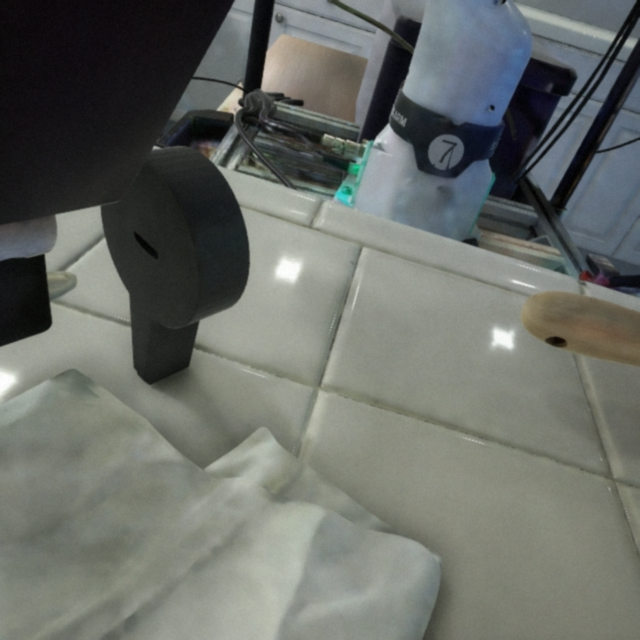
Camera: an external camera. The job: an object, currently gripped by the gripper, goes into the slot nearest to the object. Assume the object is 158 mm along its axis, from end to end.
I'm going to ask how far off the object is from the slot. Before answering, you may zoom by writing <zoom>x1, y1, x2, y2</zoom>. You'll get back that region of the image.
<zoom>0, 140, 190, 330</zoom>
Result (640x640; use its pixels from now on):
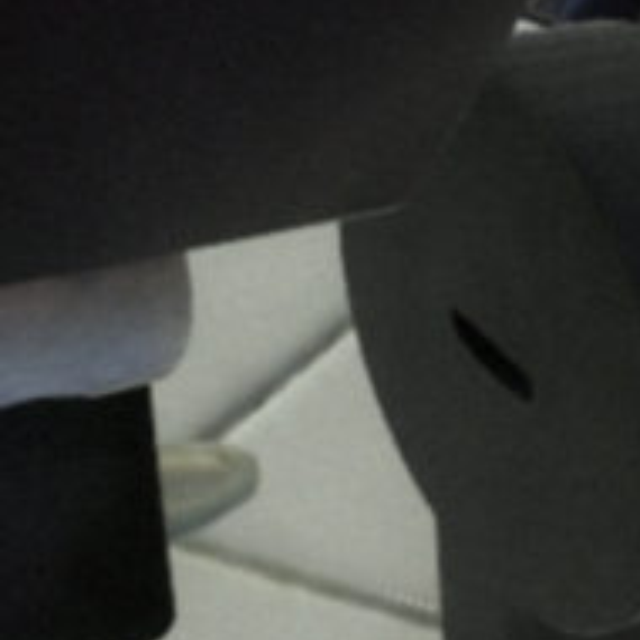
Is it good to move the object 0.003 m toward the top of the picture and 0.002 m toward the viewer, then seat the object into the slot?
Yes. It's already straight, so go ahead.
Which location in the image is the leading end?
[256, 465]
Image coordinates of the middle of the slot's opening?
[490, 356]
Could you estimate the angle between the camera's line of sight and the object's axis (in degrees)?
72
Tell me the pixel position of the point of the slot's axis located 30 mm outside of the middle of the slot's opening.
[94, 462]
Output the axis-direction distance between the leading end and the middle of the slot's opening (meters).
0.019
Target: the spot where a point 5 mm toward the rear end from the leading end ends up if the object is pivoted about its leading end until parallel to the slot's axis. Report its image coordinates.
[187, 484]
